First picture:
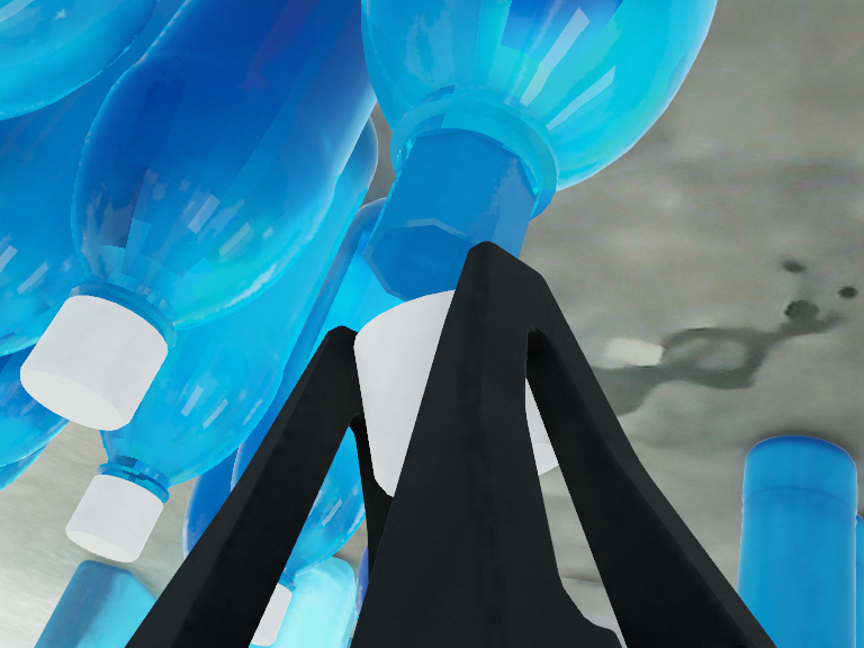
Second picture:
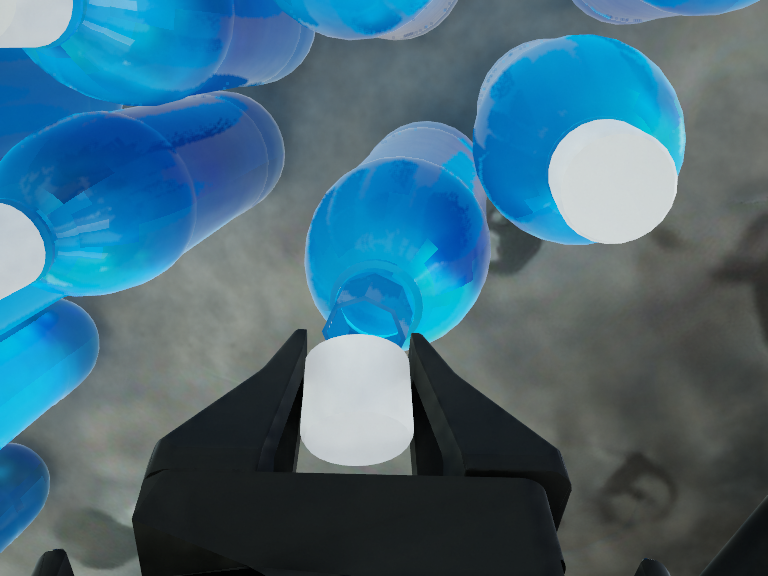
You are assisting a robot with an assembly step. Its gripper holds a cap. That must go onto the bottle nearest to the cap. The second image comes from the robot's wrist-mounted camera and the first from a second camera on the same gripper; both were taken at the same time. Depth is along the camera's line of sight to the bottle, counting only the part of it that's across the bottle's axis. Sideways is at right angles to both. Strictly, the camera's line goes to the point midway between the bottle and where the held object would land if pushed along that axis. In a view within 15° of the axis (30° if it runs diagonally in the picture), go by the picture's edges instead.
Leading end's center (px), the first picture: (446, 332)
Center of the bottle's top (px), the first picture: (434, 270)
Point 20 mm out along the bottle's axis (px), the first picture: (399, 368)
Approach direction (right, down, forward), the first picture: [0.28, -0.78, 0.56]
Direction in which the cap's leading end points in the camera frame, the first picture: [-0.18, -0.90, 0.41]
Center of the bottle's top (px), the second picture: (363, 335)
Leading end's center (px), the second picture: (356, 367)
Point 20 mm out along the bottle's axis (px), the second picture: (351, 365)
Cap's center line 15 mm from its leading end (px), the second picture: (357, 411)
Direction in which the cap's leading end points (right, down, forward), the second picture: [-0.03, -0.73, 0.68]
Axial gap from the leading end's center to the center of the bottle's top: 8.3 mm
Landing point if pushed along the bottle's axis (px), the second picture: (361, 354)
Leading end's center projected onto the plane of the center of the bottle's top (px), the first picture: (459, 294)

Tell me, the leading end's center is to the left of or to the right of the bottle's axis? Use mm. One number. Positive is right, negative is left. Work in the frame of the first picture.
5.2

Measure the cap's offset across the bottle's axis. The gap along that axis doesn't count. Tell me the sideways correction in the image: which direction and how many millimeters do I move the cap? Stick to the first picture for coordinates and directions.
Left, 5.2 mm

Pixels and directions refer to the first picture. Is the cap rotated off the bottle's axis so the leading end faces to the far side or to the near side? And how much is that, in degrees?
6 deg to the near side

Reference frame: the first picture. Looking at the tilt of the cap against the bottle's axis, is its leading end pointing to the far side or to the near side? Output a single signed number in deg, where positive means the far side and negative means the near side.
-6

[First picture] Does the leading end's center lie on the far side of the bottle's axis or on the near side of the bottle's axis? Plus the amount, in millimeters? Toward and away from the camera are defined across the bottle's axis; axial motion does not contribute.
3.9 mm to the far side

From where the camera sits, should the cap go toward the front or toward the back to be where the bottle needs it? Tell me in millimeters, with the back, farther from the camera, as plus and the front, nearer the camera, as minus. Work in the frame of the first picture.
-3.9 mm
